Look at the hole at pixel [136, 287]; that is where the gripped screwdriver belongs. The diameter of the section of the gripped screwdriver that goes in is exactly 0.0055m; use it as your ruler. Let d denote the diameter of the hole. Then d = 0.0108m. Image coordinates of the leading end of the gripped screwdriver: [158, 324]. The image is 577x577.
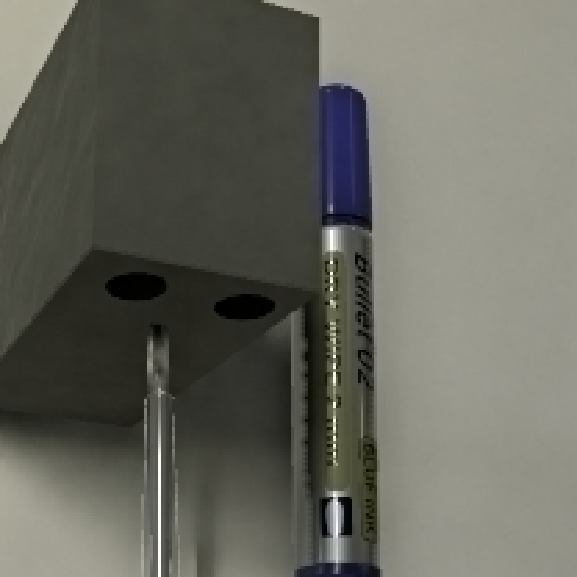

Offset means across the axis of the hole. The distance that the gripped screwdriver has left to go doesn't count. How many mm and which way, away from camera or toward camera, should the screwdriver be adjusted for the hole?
7 mm toward the camera.
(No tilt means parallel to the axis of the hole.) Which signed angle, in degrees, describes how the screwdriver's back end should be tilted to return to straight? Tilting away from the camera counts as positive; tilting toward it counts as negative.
+3°
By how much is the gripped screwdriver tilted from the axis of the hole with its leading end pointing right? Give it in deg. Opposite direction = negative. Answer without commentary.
-2
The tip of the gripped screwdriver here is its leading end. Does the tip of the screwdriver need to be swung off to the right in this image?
Yes.
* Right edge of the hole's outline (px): [168, 286]
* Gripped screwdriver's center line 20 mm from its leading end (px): [159, 430]
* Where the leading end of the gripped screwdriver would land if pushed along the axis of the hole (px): [158, 303]
